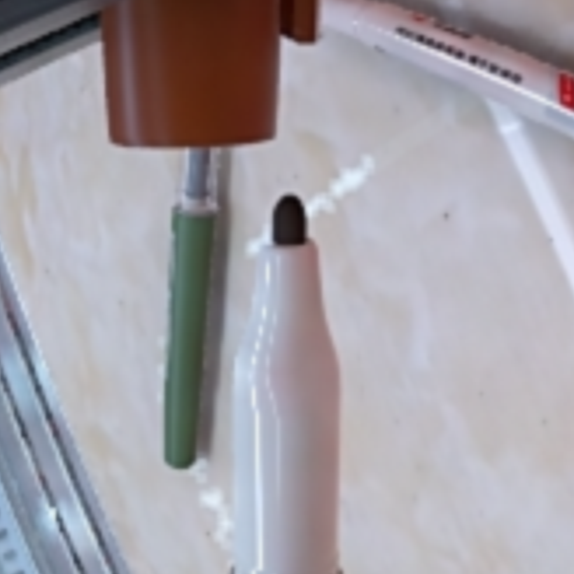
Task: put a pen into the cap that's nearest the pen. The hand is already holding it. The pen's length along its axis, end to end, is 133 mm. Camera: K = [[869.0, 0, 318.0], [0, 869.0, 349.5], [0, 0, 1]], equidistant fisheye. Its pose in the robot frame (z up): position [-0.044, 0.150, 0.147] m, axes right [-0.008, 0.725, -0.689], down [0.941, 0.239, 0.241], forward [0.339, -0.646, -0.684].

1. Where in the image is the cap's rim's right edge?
(266, 138)
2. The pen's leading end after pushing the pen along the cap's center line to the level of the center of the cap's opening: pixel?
(289, 133)
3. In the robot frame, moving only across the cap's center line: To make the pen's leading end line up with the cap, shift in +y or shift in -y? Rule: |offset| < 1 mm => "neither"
-y
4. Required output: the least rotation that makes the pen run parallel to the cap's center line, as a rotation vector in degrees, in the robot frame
[0, -3, 4]
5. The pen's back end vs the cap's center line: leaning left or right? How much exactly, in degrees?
Left, 0.5°
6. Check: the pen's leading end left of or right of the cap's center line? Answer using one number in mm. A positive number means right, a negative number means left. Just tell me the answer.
6.3
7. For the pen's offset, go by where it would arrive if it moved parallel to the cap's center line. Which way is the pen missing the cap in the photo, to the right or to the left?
It's missing it to the right.
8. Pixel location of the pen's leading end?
(289, 193)
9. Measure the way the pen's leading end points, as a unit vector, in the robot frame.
[-1.00, 0.06, 0.04]
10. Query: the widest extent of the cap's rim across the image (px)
146 px
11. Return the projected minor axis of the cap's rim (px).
15 px
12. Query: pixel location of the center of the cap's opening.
(192, 139)
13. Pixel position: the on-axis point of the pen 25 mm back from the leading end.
(286, 501)
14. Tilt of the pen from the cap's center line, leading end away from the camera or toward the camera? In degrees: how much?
Toward, 4.5°
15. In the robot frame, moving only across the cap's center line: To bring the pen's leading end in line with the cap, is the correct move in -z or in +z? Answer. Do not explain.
+z
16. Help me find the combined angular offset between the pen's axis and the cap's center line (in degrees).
4.6°
